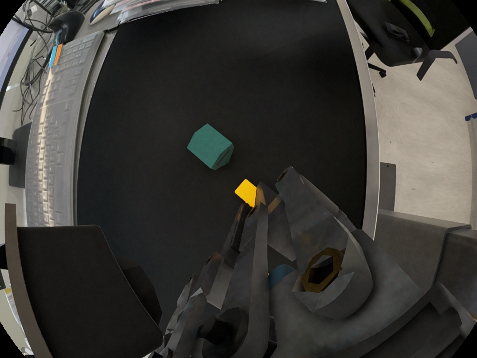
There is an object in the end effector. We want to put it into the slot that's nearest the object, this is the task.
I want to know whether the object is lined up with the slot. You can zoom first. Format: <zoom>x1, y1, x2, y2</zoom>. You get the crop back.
<zoom>170, 140, 270, 240</zoom>
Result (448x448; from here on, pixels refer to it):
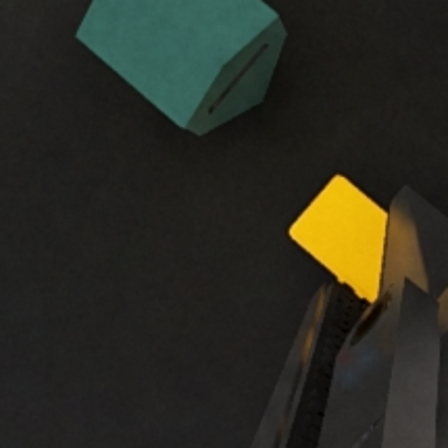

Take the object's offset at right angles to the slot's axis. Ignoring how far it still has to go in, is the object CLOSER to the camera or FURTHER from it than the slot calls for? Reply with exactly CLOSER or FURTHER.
FURTHER

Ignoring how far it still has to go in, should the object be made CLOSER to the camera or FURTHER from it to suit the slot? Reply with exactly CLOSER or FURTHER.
CLOSER

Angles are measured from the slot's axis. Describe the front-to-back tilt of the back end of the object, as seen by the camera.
Leaning toward the camera

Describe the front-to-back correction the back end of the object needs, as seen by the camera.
Leaning away from the camera

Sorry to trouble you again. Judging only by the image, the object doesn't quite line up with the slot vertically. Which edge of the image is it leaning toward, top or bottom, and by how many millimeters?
Bottom, 9.0 mm

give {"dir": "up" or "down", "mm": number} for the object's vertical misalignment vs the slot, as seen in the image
{"dir": "down", "mm": 9.0}

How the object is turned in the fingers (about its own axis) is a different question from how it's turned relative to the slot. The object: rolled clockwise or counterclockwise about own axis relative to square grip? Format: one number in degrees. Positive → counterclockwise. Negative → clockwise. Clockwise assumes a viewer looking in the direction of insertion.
-20

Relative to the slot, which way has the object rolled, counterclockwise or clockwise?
Clockwise

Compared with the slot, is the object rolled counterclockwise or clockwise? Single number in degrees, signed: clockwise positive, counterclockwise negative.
8

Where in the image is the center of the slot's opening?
(237, 78)

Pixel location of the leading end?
(312, 203)

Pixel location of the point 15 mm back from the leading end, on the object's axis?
(372, 253)

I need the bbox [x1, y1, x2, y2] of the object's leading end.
[286, 172, 338, 233]

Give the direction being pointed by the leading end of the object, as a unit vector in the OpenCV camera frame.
[-0.76, -0.64, 0.14]

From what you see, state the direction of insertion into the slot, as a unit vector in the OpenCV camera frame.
[-0.76, -0.64, 0.09]

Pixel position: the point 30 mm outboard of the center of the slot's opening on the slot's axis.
(357, 178)

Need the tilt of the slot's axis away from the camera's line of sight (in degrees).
77°

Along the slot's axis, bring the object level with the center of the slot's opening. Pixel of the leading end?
(210, 116)

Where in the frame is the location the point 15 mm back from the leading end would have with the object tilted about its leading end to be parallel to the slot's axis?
(372, 253)
